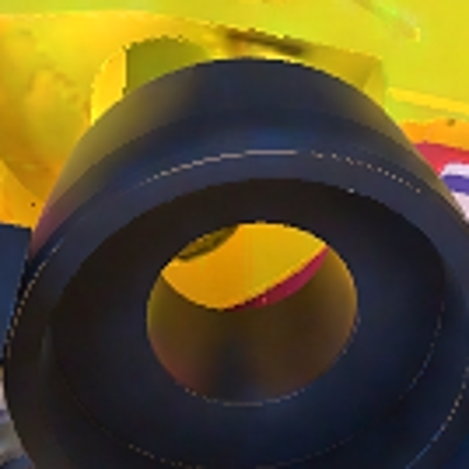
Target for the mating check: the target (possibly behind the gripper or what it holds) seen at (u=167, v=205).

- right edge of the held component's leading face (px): (426, 212)

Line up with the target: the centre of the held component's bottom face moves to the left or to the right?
left

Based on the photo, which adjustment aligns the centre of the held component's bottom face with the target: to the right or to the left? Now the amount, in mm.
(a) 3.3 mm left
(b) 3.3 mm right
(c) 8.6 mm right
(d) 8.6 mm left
d
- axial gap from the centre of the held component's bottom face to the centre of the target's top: 5.9 mm
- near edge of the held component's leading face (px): (232, 55)
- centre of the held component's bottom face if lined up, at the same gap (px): (167, 239)
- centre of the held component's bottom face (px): (241, 231)

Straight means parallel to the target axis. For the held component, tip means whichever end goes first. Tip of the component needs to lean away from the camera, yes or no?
No

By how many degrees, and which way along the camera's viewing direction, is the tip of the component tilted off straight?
9° away from the camera
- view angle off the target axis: 40°
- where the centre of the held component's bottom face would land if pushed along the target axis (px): (237, 197)
